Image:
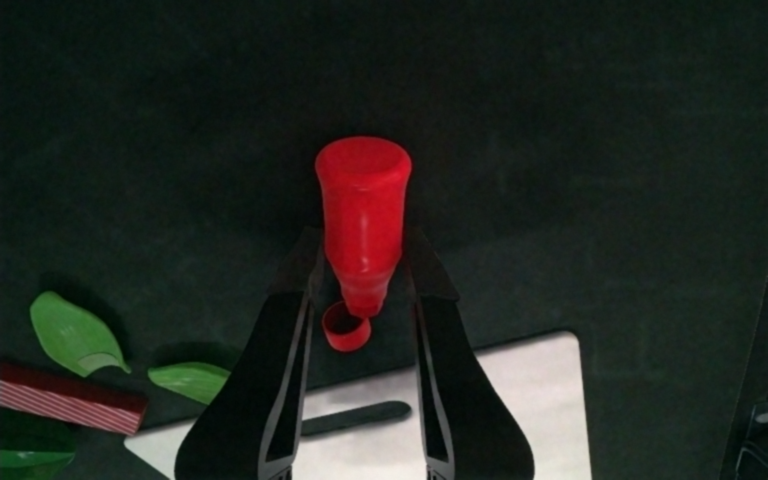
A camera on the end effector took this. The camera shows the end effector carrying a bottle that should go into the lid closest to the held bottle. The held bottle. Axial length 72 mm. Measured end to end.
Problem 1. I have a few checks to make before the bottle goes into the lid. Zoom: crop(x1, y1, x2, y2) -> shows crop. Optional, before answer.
crop(230, 170, 420, 360)
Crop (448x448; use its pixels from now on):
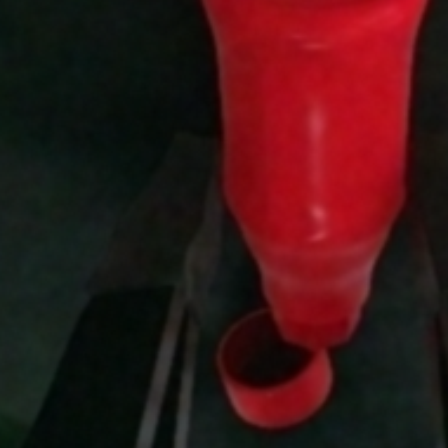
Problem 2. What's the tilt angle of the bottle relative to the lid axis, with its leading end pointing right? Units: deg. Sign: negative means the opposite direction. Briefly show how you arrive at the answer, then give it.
Leading end at [316, 316]
50 mm back along its center line: [315, 94]
If it were straight, that would be at [258, 100]
The difference has a component of 56.1 px right
At about 6.77 px/mm, that's 56.1 / 6.77 = 8.3 mm
Its tail end leans asin(8.3 / 50) = 10° that way, so its leading end points left
Final answer: -10
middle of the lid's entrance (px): [269, 347]
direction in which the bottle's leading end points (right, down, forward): [-0.03, 0.76, 0.65]
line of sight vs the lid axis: 40°
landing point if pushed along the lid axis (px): [323, 341]
